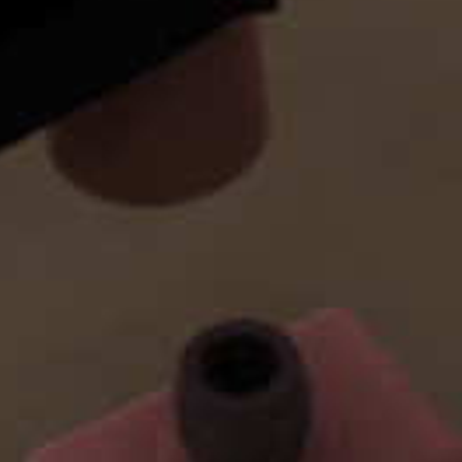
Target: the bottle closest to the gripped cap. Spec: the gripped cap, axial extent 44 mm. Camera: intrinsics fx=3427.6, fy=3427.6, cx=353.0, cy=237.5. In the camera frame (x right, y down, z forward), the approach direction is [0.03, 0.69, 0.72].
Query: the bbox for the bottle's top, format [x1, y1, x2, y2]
[177, 318, 302, 412]

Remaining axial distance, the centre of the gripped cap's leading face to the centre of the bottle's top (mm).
26.5 mm

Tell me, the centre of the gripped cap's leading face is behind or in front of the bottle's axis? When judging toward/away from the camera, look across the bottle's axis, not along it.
behind

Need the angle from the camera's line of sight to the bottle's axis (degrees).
42°

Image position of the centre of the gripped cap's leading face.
(157, 124)

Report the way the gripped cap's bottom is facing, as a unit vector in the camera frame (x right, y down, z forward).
[0.05, 0.68, 0.73]

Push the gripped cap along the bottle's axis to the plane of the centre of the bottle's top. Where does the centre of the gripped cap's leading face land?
(180, 356)

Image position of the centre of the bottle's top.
(240, 364)
